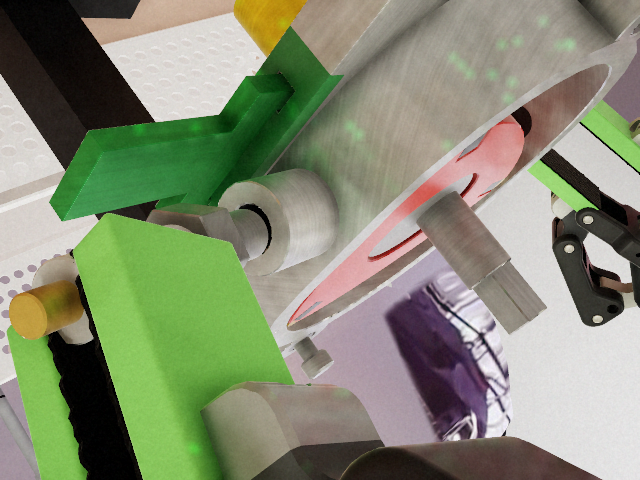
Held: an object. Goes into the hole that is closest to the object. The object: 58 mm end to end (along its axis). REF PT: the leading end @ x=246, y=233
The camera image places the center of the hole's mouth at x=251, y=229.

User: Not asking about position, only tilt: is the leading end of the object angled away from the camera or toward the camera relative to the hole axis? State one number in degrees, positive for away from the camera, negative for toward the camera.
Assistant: 15.1

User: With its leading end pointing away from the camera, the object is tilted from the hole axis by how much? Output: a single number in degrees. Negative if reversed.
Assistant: 15.1

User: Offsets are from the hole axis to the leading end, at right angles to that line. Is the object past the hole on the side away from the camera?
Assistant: No

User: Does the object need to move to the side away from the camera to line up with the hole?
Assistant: Yes

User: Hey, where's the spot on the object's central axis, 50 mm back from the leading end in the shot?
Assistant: x=70, y=300

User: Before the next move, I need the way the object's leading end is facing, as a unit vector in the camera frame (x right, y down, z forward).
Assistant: [0.37, -0.18, 0.91]

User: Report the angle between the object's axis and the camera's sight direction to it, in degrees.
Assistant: 29.5 deg

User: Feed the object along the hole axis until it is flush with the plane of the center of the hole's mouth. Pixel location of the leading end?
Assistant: x=264, y=228

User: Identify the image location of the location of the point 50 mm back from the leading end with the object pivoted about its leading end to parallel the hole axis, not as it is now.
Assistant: x=6, y=302

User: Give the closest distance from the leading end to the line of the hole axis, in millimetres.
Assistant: 4 mm
